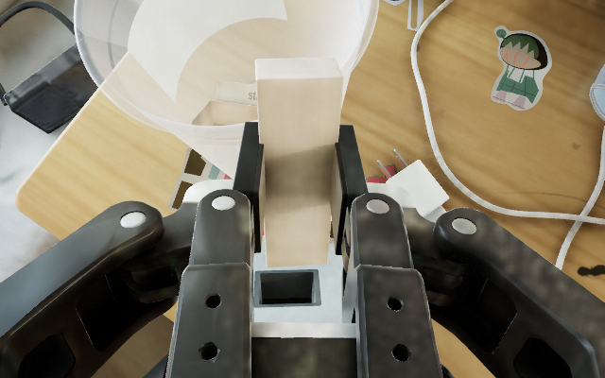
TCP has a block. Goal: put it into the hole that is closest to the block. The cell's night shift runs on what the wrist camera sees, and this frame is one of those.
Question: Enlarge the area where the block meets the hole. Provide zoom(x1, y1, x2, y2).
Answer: zoom(110, 28, 460, 378)
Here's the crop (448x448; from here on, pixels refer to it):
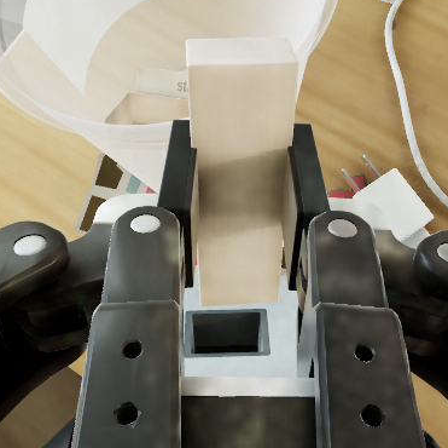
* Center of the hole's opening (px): [226, 332]
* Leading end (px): [237, 287]
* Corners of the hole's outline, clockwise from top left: [191, 314], [260, 312], [263, 351], [190, 354]
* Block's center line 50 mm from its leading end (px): [239, 148]
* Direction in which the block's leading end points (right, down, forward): [-0.02, 0.77, 0.63]
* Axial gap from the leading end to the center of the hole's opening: 26 mm
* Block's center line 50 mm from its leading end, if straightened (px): [240, 164]
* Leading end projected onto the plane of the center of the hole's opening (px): [236, 331]
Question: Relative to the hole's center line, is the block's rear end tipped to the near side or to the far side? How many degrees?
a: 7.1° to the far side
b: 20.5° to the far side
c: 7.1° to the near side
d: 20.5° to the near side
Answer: a
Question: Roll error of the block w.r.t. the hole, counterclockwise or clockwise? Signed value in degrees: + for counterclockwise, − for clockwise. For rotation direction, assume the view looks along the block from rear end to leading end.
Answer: 3.3
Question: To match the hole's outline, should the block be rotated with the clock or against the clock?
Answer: with
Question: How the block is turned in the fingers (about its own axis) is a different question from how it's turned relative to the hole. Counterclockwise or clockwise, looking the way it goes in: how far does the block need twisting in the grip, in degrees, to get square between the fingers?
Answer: clockwise, 5.4 degrees
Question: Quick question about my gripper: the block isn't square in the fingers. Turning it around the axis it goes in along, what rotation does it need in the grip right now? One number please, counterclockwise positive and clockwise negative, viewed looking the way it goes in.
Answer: -5.4°
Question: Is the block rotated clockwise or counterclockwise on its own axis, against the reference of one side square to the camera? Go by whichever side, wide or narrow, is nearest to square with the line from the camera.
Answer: Counterclockwise
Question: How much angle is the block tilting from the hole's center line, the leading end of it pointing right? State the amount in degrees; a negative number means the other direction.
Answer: 0.4
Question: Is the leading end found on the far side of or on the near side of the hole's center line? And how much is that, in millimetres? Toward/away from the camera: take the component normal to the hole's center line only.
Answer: Far side, 1 mm
